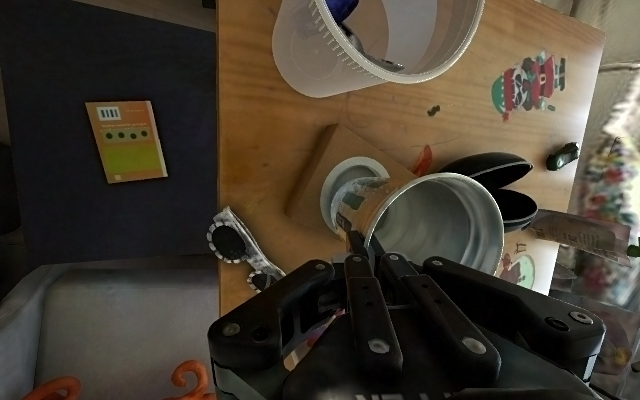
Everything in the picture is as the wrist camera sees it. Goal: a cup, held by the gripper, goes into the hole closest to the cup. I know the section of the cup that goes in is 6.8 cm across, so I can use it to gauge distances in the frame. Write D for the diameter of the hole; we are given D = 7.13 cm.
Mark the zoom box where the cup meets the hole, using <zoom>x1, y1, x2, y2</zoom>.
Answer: <zoom>290, 120, 530, 360</zoom>
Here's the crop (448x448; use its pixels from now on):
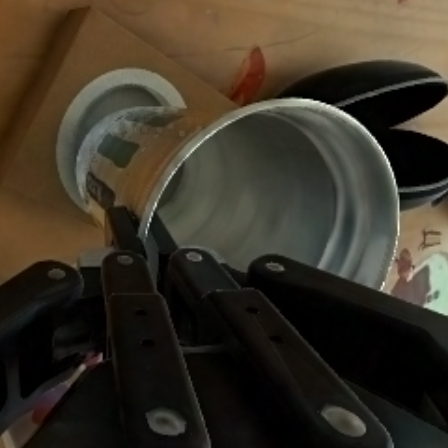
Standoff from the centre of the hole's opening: 7 mm
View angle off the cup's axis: 25°
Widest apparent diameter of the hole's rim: 125 px
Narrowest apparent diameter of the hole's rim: 106 px
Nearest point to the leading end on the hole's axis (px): (134, 148)
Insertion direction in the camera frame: [-0.37, -0.18, 0.91]
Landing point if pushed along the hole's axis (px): (125, 163)

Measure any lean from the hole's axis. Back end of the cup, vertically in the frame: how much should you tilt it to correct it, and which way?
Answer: 3°, up

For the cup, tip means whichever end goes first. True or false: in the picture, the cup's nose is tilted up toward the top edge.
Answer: True
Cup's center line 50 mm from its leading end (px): (172, 189)
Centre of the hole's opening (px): (128, 146)
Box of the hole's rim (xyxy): [71, 83, 180, 206]
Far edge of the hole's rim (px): (175, 164)
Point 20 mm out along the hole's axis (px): (147, 153)

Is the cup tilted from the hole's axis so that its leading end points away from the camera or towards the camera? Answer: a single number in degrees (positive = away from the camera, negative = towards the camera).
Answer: 8

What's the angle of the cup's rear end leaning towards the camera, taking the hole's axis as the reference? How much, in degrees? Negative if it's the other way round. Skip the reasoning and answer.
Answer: 8
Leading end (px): (131, 165)
